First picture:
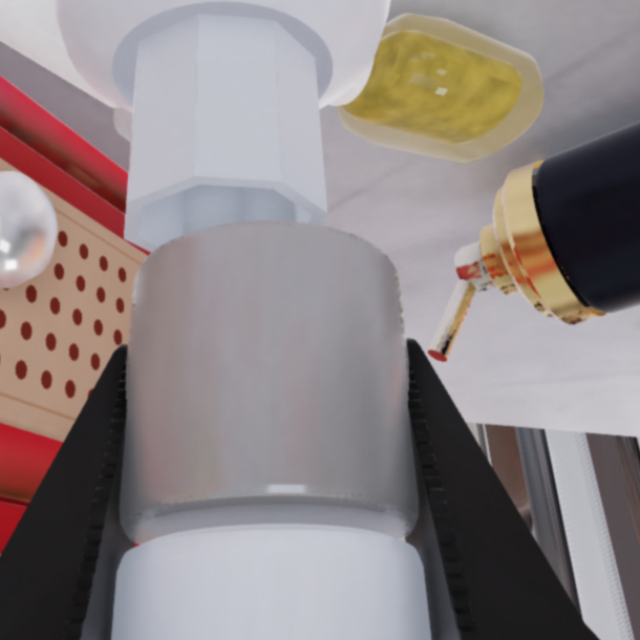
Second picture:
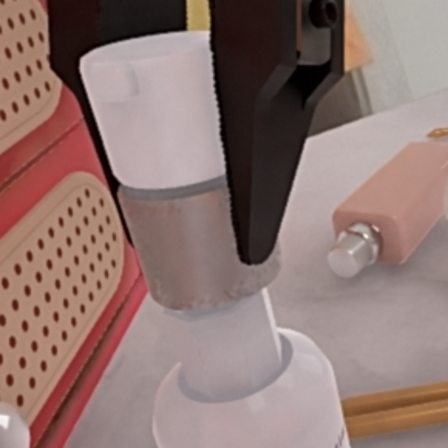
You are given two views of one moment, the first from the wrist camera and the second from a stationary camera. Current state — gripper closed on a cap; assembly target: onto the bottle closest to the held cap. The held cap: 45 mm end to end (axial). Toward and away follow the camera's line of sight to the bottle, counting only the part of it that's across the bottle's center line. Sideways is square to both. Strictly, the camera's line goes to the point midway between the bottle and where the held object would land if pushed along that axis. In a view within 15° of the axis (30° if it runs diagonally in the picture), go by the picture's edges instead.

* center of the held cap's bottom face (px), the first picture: (266, 279)
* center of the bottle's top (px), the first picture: (223, 226)
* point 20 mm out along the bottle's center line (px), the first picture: (224, 443)
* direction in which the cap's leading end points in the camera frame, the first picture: [-0.02, -0.80, 0.60]
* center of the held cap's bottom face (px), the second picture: (219, 277)
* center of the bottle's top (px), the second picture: (214, 291)
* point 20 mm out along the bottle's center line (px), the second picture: (187, 202)
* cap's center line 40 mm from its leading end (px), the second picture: (163, 72)
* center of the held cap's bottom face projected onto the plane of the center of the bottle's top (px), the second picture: (225, 298)
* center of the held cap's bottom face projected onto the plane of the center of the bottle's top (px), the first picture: (265, 232)
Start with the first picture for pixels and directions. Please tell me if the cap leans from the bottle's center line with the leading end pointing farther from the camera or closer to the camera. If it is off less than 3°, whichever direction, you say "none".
none
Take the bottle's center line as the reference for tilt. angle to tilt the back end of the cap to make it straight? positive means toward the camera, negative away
-2°
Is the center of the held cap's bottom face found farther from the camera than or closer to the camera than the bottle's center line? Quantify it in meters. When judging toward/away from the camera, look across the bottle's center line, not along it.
farther, 0.0015 m
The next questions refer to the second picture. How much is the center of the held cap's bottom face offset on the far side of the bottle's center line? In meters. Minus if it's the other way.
-0.0040
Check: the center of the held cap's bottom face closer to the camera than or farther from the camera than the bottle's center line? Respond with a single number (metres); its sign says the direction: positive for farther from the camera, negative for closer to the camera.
-0.0040
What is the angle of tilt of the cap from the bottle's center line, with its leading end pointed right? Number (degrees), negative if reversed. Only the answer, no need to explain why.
-1
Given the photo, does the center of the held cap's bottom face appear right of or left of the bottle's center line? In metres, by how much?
right, 0.0017 m
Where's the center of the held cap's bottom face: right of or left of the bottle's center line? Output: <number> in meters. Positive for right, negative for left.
0.0017
